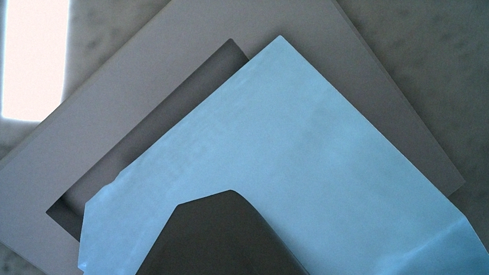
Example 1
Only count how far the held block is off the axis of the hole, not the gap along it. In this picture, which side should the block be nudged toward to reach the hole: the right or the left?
It should be nudged toward the left.

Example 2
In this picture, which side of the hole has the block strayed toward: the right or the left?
It has strayed toward the right.

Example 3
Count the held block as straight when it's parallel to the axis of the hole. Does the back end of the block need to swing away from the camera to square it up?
No

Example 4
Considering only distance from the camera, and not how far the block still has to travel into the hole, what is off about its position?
It is too close to the camera
